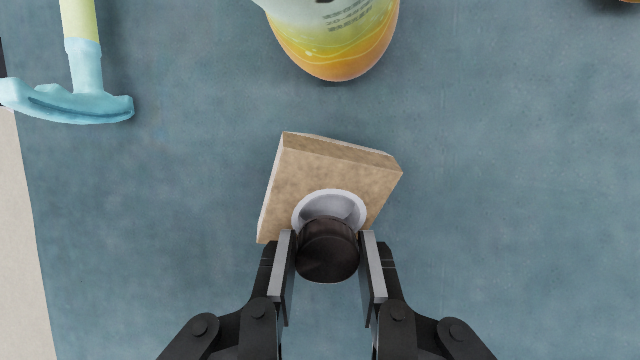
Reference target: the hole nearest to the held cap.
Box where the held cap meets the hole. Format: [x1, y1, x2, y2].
[270, 160, 390, 280]
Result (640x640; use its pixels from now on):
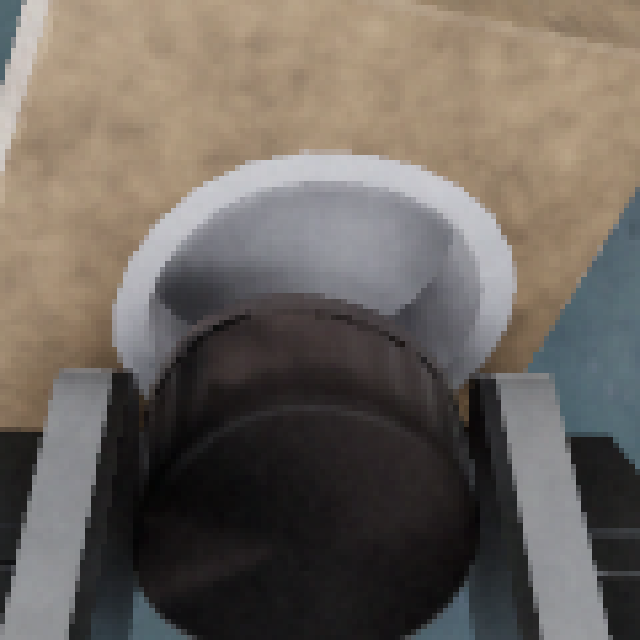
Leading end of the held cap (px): (297, 429)
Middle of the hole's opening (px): (312, 313)
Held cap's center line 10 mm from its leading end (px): (300, 495)
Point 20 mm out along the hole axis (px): (349, 484)
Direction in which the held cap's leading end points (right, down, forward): [0.00, -0.39, 0.92]
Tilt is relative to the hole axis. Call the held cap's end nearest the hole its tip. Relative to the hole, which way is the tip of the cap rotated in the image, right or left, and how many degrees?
Right, 4.7 degrees
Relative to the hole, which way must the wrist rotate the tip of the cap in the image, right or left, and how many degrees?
Left, 4.7 degrees
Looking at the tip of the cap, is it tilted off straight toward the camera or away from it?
Away
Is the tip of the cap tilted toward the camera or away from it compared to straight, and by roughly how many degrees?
Away from the camera, 15.4°
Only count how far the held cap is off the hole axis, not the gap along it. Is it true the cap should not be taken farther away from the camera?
Yes
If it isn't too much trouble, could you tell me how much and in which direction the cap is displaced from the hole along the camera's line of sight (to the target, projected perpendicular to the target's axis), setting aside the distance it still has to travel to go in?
10.3 mm away from the camera
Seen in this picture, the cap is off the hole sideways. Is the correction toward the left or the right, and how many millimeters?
Toward the right, 3.6 mm
